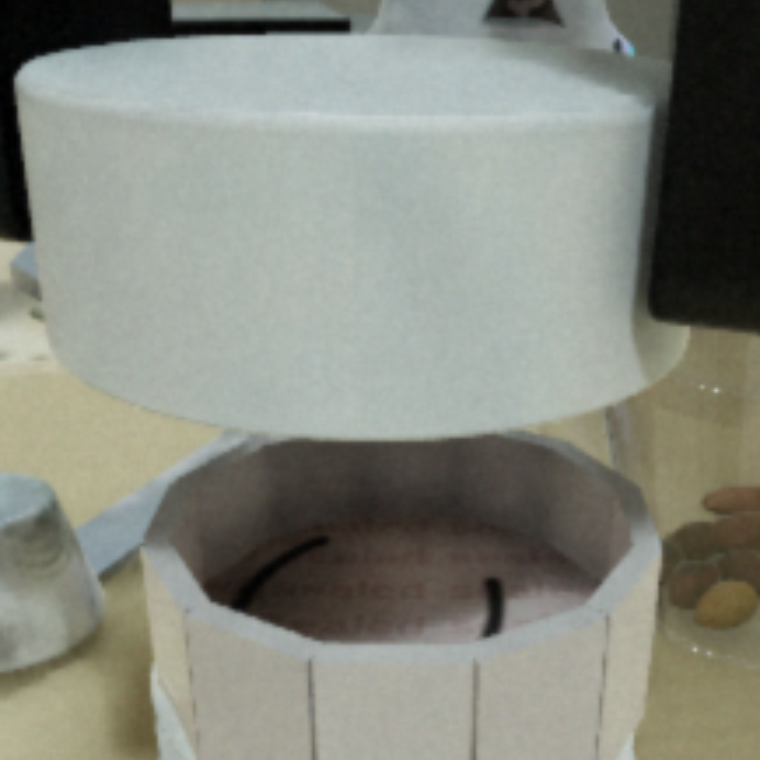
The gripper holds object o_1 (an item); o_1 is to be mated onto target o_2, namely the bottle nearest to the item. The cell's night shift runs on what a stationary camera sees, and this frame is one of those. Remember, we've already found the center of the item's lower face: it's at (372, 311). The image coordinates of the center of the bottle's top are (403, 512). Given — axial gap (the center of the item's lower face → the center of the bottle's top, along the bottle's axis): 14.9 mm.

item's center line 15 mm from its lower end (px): (372, 92)
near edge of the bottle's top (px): (409, 667)
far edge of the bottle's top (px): (400, 412)
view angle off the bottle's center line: 62 degrees
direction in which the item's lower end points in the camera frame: [-0.02, 0.90, 0.43]
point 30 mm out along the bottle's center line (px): (401, 96)
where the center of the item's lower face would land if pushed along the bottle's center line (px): (375, 496)
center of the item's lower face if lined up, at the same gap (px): (402, 323)
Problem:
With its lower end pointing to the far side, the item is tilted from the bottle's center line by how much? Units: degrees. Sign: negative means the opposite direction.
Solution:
1
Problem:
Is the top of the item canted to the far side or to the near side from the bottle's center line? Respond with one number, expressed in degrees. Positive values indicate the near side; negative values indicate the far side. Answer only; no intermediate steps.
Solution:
1
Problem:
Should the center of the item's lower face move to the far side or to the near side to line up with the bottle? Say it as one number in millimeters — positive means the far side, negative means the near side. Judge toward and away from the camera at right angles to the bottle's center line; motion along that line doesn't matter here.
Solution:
-3
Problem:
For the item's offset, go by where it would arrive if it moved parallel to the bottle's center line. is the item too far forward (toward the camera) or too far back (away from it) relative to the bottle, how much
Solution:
too far back, 3 mm
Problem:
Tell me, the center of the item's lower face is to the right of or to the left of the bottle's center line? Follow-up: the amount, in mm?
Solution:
left, 2 mm
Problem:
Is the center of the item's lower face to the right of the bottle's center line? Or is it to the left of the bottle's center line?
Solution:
left
